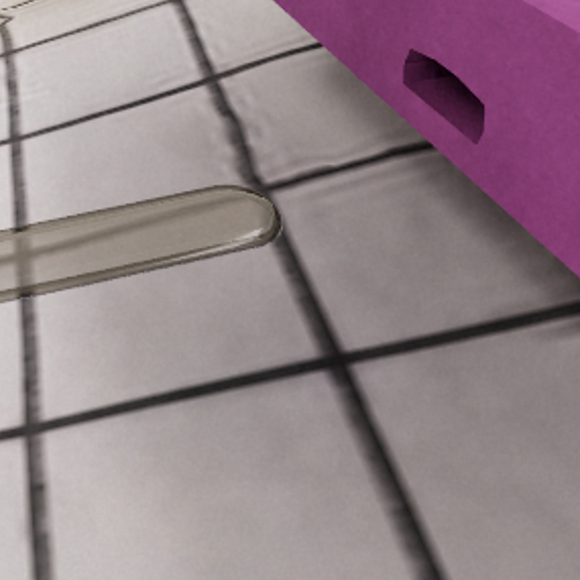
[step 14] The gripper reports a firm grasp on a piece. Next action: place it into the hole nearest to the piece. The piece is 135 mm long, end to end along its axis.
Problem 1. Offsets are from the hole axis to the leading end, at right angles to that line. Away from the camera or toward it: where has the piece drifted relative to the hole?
Toward it

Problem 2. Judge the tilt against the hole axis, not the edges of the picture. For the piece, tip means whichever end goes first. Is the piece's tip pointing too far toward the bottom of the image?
No

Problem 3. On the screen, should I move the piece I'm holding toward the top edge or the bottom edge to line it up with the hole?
top

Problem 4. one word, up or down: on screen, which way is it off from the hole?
down

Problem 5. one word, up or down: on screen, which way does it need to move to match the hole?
up

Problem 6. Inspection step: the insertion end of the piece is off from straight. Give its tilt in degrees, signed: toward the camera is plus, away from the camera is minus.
-4°
